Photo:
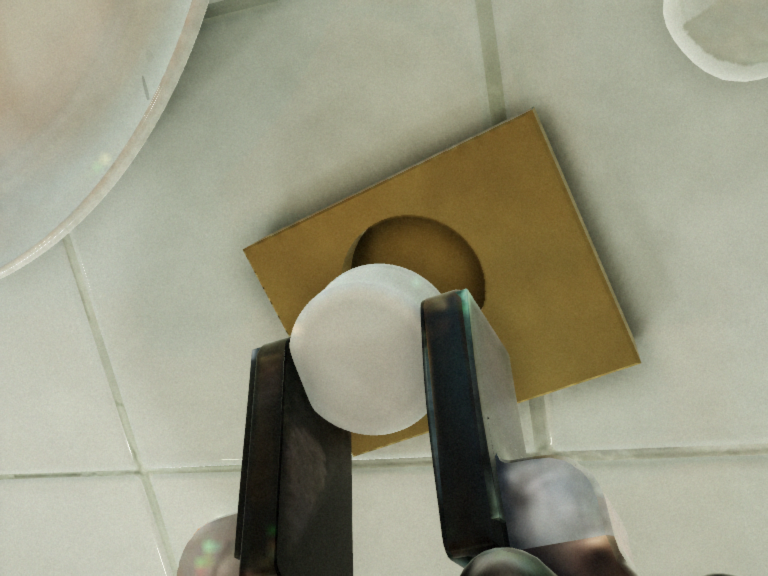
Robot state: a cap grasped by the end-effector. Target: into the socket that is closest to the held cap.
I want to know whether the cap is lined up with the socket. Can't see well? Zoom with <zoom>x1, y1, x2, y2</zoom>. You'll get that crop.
<zoom>260, 190, 530, 460</zoom>
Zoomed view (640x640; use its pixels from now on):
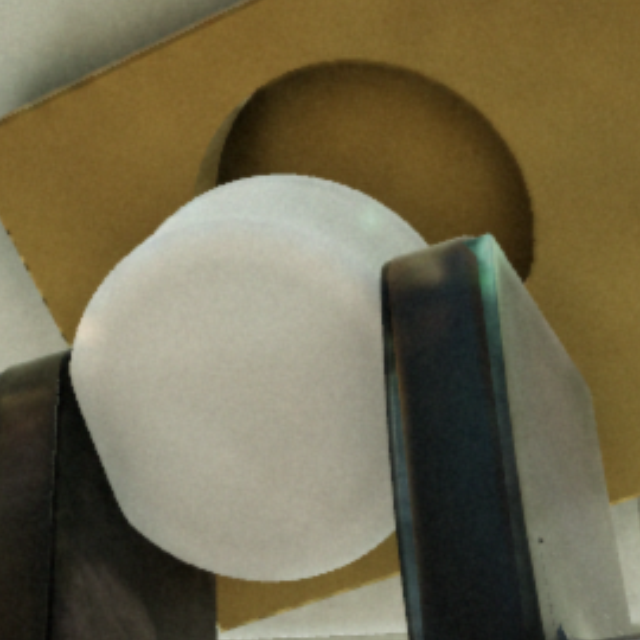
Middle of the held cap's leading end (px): (292, 348)
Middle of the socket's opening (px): (358, 231)
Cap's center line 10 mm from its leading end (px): (256, 395)
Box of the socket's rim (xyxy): [191, 59, 534, 391]
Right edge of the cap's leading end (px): (470, 365)
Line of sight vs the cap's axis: 23°
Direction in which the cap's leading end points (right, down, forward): [0.24, -0.24, 0.94]
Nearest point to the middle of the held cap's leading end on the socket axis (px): (284, 343)
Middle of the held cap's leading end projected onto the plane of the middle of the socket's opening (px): (365, 235)
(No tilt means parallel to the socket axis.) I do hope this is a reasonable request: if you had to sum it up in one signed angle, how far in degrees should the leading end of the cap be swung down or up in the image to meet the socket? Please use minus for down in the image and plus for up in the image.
+4°
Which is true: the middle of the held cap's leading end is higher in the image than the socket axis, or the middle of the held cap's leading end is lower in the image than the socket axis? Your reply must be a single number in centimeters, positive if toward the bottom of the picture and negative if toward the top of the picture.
0.03
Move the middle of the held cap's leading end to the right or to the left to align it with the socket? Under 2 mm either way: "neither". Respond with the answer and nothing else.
neither
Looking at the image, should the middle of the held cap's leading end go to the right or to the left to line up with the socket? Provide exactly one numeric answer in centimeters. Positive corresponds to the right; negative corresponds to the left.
-0.06
